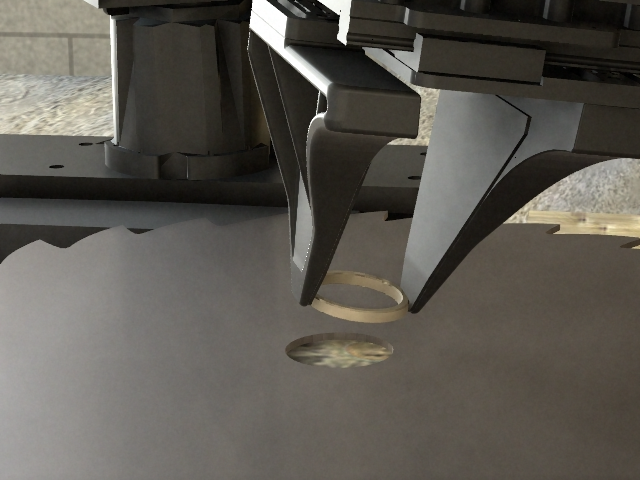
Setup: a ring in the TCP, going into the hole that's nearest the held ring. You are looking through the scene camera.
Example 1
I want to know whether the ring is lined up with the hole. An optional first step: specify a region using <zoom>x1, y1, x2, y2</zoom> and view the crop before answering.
<zoom>270, 210, 490, 430</zoom>
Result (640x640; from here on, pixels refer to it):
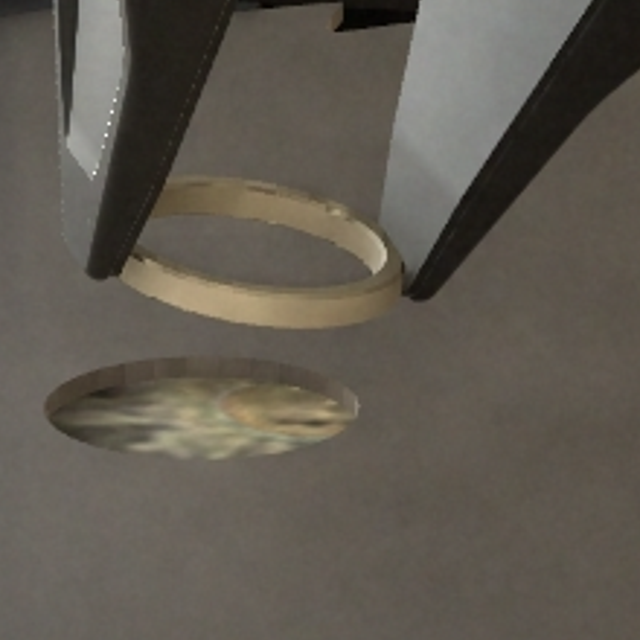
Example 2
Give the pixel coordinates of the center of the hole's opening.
(201, 406)
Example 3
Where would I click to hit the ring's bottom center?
(246, 266)
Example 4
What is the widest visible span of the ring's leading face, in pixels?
312 px
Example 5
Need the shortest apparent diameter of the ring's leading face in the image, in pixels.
113 px
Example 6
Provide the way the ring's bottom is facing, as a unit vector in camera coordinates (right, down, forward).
[-0.15, 0.93, 0.33]
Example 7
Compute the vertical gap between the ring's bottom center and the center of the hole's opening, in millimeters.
12.8 mm
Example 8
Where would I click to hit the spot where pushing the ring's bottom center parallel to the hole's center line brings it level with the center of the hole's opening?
(247, 391)
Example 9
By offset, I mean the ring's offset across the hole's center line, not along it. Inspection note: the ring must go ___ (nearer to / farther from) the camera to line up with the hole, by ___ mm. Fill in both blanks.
Nearer to, 4.3 mm
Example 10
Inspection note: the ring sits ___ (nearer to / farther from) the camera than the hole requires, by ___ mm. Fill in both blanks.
Farther from, 4.3 mm
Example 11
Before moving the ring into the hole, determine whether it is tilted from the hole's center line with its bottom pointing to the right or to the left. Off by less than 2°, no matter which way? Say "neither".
left
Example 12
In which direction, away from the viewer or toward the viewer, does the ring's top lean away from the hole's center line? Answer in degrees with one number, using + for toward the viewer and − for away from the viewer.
3.8
